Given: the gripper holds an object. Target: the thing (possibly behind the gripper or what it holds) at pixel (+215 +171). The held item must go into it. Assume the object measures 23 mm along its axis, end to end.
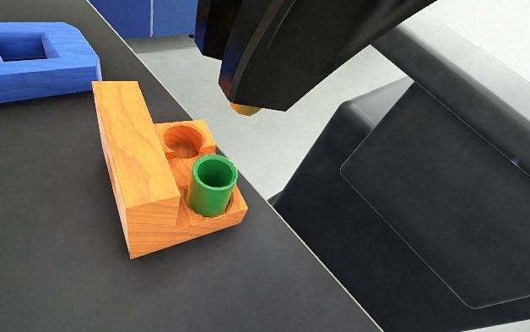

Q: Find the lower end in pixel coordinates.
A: (244, 106)

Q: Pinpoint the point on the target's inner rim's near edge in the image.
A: (210, 186)

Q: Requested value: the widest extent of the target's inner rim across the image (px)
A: 39 px

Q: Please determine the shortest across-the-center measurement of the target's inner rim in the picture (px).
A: 30 px

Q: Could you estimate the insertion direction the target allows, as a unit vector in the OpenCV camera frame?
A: [-0.35, 0.62, 0.70]

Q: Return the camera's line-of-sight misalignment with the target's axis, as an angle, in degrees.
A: 39 degrees

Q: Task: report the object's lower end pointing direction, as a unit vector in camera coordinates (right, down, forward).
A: [-0.35, 0.60, 0.72]

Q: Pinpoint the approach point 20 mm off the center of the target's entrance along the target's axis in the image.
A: (226, 136)

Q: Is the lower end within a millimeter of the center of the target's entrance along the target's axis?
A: No

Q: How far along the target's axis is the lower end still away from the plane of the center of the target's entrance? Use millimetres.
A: 34.8 mm

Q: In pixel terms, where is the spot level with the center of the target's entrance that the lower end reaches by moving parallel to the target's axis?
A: (222, 173)

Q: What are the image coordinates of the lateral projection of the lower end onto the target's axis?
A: (236, 103)

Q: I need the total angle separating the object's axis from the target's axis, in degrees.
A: 1 degree
